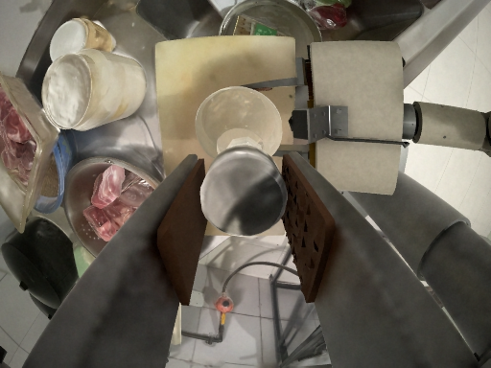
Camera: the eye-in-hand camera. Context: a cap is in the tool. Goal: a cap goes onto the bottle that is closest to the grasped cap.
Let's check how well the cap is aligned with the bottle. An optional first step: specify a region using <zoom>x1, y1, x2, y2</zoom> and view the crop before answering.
<zoom>190, 100, 320, 230</zoom>
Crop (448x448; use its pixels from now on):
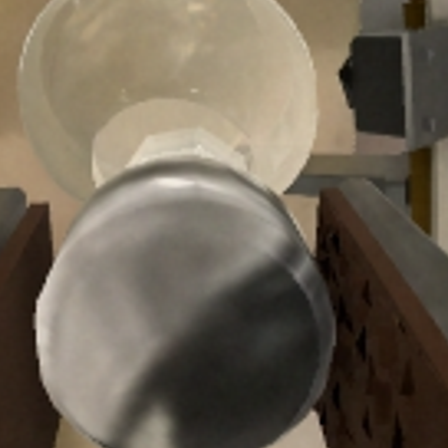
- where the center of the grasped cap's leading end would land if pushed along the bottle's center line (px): (186, 200)
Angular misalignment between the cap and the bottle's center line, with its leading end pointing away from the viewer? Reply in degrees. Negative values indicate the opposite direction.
-0.1
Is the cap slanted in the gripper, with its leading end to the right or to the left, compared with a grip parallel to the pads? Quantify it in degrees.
0.4° right
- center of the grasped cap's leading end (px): (184, 278)
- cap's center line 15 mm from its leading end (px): (184, 334)
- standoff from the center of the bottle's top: 32.7 mm
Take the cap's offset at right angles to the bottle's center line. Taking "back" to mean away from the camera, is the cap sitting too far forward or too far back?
too far forward
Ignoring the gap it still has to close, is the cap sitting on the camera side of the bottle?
Yes
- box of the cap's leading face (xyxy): [59, 155, 308, 386]
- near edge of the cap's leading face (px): (188, 154)
